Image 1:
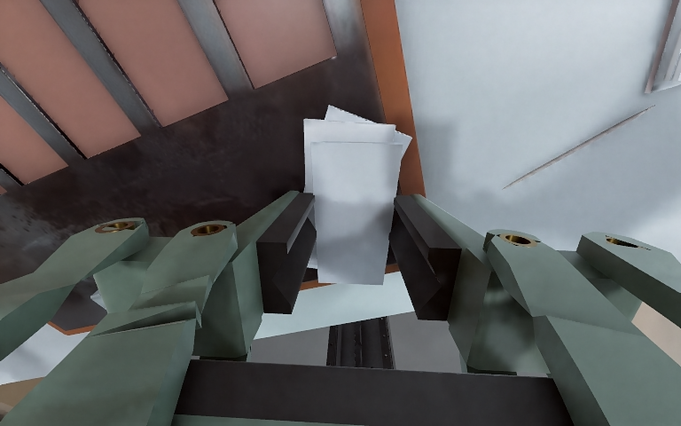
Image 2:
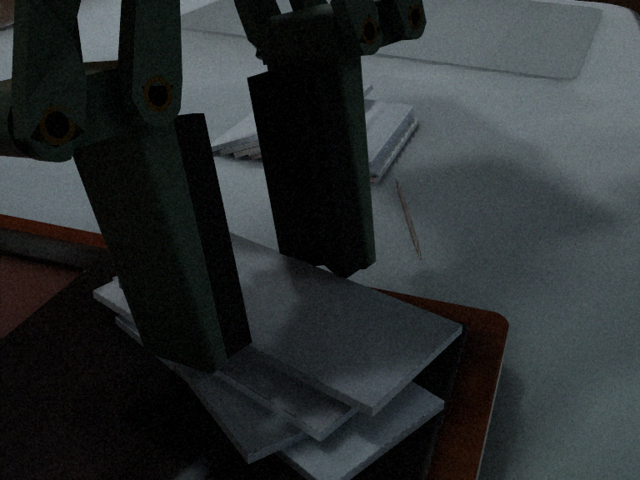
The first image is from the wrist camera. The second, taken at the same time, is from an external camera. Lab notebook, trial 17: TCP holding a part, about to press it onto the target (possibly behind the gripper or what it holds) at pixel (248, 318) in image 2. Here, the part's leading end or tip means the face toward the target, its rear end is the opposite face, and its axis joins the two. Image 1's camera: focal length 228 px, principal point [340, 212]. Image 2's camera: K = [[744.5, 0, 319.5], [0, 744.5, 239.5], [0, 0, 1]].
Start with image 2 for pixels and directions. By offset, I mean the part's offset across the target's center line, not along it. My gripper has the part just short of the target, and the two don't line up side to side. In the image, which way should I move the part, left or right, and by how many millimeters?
Left, 7.9 mm

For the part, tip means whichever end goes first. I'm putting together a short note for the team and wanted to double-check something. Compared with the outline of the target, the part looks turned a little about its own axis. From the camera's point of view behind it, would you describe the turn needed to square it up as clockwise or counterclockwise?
Clockwise

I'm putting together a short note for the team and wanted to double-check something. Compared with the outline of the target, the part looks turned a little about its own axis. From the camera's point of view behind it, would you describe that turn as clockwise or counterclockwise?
Counterclockwise

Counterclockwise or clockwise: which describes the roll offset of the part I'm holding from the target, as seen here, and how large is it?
Counterclockwise, 3°.

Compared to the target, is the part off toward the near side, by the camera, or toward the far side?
Toward the near side, 1.0 mm.

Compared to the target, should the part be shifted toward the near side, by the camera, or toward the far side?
Toward the far side, 1.0 mm.
